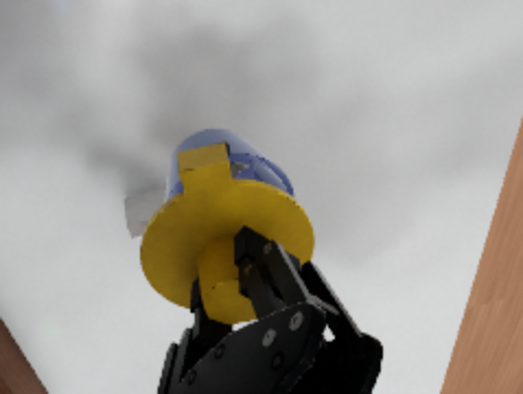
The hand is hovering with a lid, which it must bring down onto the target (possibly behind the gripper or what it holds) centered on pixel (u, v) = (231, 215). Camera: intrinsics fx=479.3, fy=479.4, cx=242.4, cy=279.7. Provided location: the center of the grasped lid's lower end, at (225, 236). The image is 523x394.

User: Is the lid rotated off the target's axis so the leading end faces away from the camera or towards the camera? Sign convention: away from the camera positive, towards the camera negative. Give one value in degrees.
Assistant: -3

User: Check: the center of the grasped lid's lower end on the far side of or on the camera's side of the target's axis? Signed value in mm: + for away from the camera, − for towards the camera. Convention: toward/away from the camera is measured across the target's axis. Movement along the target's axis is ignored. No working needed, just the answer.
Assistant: -21

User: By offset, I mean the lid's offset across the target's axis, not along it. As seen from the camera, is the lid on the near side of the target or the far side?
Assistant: near

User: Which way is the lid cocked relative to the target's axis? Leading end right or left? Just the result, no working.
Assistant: right

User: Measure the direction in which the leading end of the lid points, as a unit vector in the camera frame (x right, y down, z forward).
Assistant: [-0.14, -0.72, 0.68]

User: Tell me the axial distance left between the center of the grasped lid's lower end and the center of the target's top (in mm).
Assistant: 41

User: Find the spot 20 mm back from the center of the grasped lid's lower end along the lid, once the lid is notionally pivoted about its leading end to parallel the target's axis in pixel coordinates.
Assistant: (236, 267)

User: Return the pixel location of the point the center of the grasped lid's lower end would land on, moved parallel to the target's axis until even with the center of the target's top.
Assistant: (207, 186)
